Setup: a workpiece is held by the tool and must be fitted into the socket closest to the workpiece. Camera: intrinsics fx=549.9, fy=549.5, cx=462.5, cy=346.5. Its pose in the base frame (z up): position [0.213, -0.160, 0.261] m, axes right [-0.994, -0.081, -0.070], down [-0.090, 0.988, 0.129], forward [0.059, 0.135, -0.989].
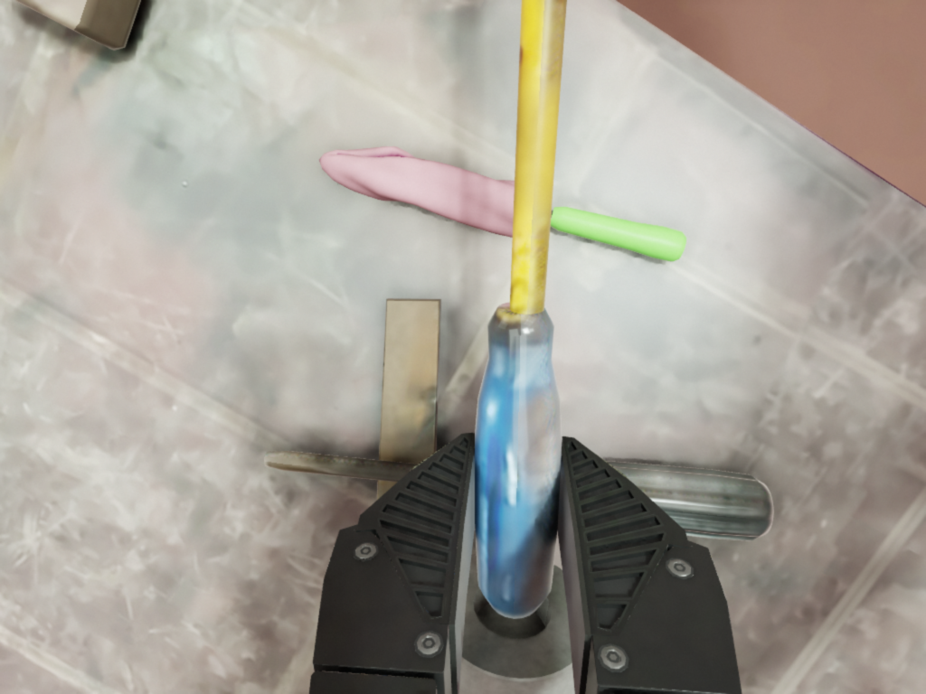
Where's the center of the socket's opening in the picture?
(512, 605)
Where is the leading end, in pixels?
(513, 601)
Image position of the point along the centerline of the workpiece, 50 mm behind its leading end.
(518, 467)
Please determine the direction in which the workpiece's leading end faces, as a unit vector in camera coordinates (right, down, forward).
[0.01, 0.93, 0.36]
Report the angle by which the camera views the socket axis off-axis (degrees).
44°
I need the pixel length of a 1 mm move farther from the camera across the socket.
2.4
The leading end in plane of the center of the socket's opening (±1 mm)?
no
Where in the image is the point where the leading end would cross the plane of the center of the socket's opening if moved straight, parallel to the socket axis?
(512, 613)
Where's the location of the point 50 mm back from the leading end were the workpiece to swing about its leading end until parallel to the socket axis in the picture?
(530, 468)
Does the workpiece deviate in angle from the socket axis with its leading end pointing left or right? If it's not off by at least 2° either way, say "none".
right
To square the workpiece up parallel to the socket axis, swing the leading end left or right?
left
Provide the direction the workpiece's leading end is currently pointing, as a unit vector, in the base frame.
[-0.07, 0.97, -0.24]
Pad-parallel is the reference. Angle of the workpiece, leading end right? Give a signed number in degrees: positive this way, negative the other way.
-1
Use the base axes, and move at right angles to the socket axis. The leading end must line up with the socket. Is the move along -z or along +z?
-z
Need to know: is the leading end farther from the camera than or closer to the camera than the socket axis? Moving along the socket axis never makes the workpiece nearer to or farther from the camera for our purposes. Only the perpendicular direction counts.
closer
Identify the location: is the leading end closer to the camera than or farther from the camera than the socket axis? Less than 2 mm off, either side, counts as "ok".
closer
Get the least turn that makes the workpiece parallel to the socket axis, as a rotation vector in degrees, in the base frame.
[0, -1, -4]
